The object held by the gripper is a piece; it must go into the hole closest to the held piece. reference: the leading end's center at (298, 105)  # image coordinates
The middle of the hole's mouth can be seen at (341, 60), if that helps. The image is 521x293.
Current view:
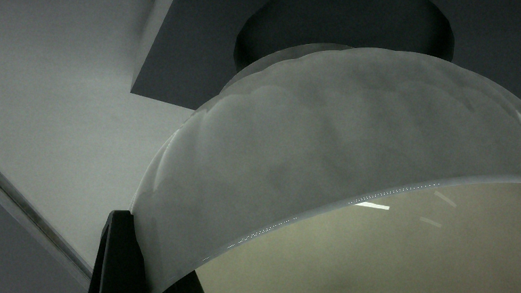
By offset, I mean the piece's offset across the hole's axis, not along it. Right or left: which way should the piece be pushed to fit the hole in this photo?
It should be pushed to the right.
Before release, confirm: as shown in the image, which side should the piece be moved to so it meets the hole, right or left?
Right
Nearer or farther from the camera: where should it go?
farther
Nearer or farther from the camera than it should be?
nearer
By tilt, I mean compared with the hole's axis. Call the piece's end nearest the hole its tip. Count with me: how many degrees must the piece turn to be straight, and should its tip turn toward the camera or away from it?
2 degrees, toward the camera.
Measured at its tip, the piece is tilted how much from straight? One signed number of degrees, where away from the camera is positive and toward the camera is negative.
+2°
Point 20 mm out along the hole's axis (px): (344, 110)
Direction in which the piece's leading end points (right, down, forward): [-0.21, -0.81, 0.55]
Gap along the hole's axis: 20.7 mm
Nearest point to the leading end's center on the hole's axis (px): (344, 112)
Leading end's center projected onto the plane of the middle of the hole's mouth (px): (298, 53)
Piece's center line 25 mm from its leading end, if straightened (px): (298, 177)
